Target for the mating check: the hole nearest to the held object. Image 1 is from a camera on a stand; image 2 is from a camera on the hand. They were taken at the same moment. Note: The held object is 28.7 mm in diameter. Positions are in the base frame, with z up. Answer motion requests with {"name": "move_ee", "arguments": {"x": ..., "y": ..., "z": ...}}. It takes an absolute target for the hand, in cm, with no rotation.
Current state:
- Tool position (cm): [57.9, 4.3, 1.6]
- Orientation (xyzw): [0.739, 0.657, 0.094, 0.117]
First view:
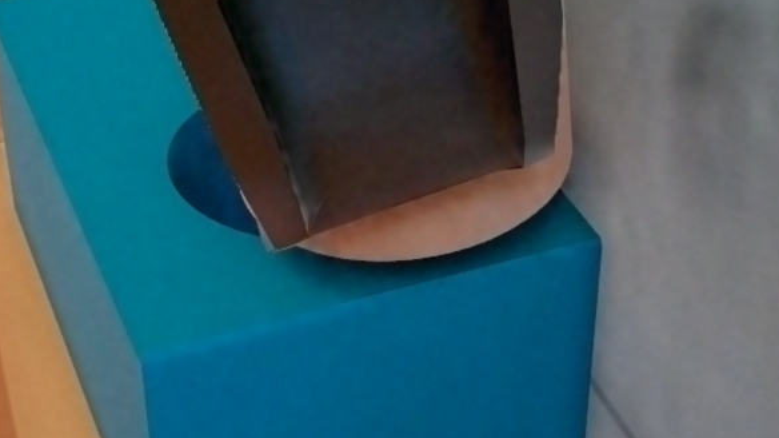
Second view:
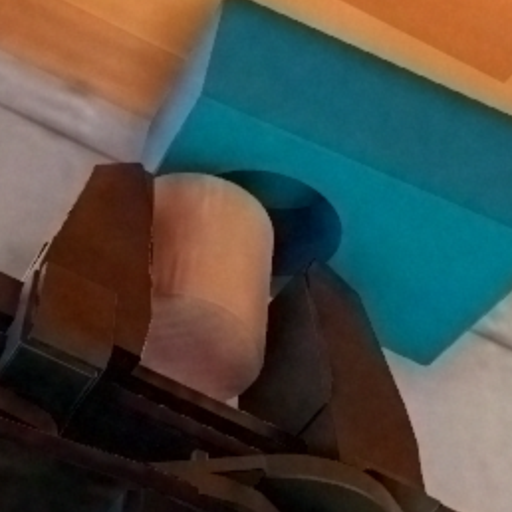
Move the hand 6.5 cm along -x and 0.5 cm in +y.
{"name": "move_ee", "arguments": {"x": 51.4, "y": 4.8, "z": 1.6}}
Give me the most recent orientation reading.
[0.739, 0.657, 0.094, 0.117]
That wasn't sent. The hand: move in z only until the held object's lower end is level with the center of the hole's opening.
{"name": "move_ee", "arguments": {"x": 57.9, "y": 4.3, "z": 1.1}}
